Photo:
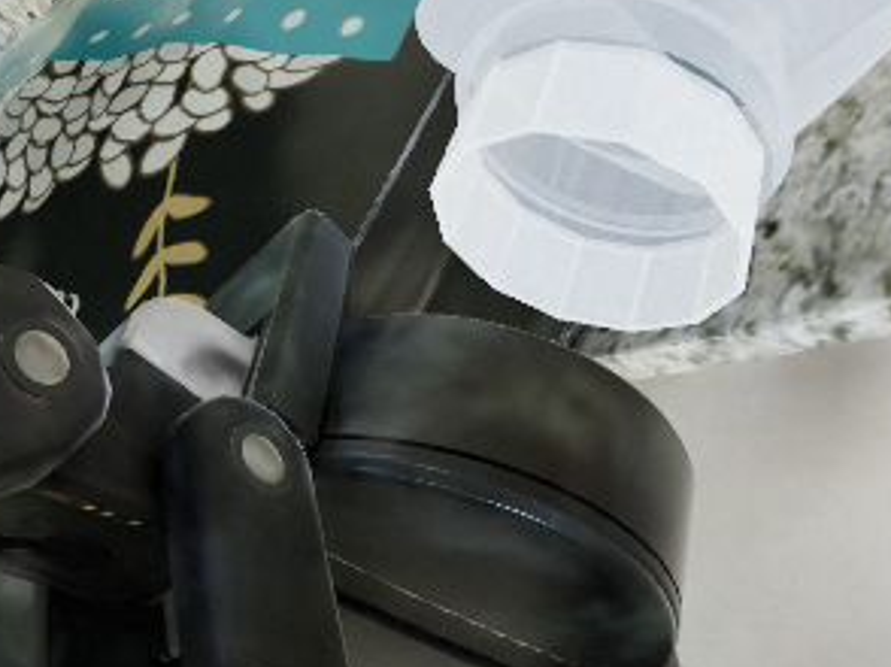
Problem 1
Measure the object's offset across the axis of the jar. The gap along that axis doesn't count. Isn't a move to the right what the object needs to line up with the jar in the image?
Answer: Yes
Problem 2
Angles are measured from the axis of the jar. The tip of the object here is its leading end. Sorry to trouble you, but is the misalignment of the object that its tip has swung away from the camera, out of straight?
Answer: Yes
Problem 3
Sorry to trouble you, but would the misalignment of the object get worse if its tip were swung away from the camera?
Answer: Yes
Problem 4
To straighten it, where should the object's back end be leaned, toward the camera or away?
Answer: It should be leaned away from the camera.
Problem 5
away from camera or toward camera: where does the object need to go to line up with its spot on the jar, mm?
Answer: away from camera, 3.0 mm
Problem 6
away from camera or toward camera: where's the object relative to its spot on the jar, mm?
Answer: toward camera, 3.0 mm
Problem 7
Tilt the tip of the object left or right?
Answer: Right
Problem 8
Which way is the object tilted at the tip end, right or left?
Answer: Left
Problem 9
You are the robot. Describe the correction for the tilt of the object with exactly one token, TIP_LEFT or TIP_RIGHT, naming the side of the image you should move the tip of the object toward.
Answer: TIP_RIGHT
